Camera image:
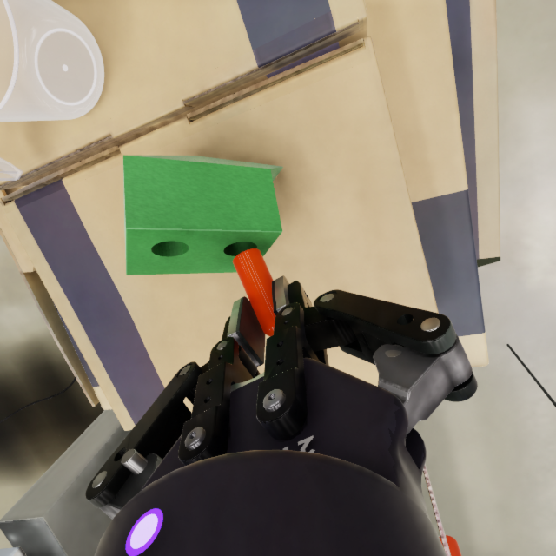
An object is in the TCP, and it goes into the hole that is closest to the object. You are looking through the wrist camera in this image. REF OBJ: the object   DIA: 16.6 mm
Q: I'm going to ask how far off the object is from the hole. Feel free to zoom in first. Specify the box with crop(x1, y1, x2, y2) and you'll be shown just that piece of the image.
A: crop(160, 230, 300, 370)
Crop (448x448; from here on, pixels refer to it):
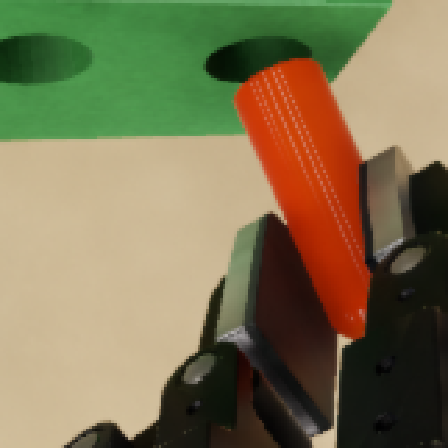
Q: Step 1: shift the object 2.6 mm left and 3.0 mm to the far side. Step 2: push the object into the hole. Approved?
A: Not yet. Tilt the object's back end 14° left, pivoting on its leading end. Then make that move, and guide it straight in.
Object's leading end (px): (276, 83)
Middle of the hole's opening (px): (258, 60)
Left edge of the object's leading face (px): (232, 100)
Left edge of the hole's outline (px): (204, 68)
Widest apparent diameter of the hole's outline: 108 px
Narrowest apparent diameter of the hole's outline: 45 px
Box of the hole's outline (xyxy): [204, 36, 311, 83]
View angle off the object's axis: 67°
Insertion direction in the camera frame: [-0.17, -0.93, 0.32]
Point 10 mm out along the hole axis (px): (266, 112)
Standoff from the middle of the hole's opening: 6.1 mm
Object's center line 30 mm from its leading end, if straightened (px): (302, 247)
